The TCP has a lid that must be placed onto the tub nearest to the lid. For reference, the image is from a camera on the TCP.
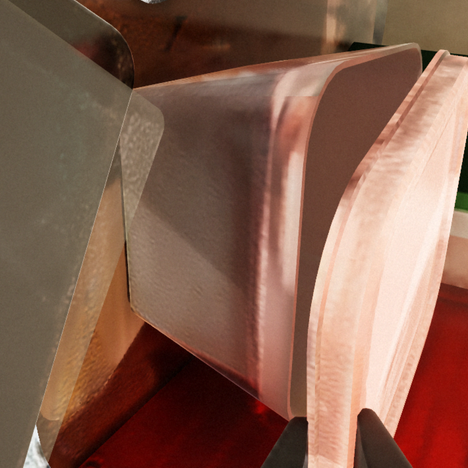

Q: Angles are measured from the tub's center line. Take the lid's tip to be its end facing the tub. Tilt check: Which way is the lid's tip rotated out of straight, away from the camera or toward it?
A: The tip is rotated 2.1° toward the camera.

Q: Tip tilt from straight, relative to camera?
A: 2.1° toward the camera.

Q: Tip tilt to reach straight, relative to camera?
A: 2.1° away from the camera.

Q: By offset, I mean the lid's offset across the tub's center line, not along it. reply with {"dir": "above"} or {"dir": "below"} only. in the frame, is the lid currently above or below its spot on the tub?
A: {"dir": "below"}

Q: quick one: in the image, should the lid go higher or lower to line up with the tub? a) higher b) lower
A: a

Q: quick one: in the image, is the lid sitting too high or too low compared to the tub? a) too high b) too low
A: b

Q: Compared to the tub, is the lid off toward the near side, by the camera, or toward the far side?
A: Toward the near side, 16.1 mm.
